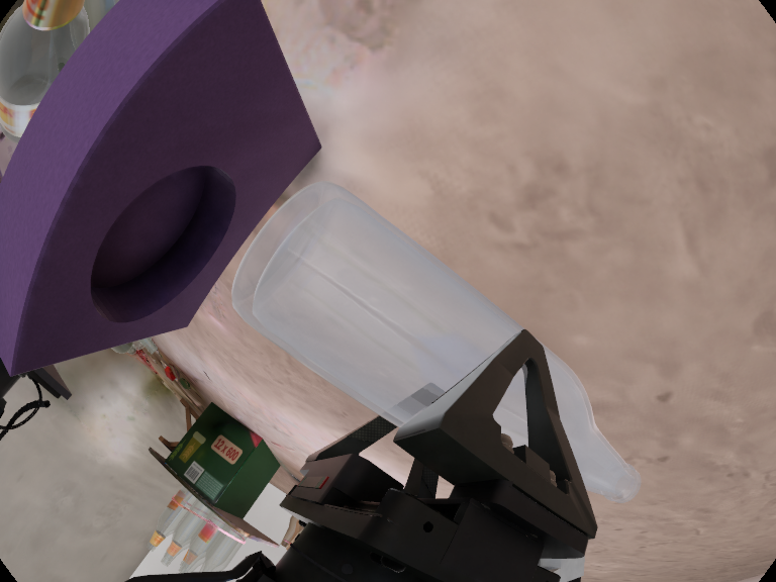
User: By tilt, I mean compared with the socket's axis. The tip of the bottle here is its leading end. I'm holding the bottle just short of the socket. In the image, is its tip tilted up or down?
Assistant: Down
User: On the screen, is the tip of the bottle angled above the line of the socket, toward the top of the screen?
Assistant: No
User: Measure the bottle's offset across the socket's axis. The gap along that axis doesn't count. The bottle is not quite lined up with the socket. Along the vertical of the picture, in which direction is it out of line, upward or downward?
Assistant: Upward
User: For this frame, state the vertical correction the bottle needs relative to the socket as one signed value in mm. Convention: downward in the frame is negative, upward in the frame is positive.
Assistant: -32.9 mm
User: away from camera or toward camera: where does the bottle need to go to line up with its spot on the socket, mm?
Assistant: toward camera, 23.9 mm
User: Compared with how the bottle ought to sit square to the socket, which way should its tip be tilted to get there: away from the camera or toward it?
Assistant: Away from the camera
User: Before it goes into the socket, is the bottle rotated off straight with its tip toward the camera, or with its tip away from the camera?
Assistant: It's rotated with its tip toward the camera.
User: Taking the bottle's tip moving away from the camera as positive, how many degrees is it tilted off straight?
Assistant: -2°
